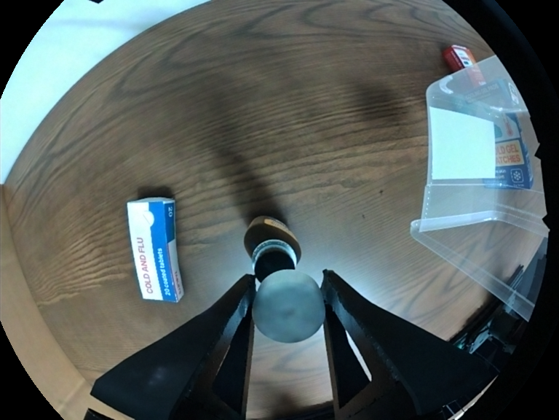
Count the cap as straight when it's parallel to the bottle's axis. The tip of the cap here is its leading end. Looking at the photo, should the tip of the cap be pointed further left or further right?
It should be pointed further left.
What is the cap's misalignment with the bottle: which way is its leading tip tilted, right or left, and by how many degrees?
Right, 5.6 degrees
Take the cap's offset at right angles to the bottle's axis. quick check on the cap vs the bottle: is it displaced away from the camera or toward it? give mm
away from the camera, 3 mm
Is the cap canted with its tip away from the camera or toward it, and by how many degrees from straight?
Tip away from the camera, 4.1°
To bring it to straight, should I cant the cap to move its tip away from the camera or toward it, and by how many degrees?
Tip toward the camera, 4.1°
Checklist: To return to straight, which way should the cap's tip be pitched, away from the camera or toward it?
The tip should be pitched 4.1° toward the camera.
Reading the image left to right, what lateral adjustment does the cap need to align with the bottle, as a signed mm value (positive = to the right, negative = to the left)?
-5 mm
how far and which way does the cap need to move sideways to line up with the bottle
5 mm left
